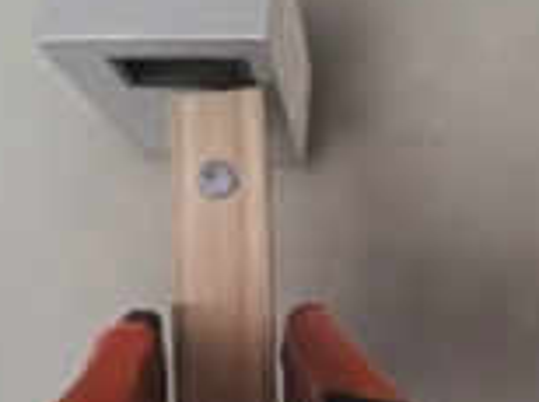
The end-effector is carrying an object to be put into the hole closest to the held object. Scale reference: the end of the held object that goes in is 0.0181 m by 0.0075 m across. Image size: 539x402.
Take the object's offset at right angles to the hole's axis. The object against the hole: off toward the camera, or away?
toward the camera
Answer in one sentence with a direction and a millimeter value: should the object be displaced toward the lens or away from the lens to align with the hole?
It should be displaced 4.5 mm away from the lens.
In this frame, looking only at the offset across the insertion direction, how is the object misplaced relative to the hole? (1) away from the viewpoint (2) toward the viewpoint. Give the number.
2
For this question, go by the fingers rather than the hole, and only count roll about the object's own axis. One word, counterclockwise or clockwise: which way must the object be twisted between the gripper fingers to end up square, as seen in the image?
clockwise
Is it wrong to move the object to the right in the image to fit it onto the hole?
Yes
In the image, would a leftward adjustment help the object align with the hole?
Yes
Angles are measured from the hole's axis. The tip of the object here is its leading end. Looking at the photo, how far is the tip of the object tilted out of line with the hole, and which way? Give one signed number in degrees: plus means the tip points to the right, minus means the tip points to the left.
-8°
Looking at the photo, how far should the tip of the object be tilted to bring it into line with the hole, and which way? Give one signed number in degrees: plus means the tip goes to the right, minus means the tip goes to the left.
8°
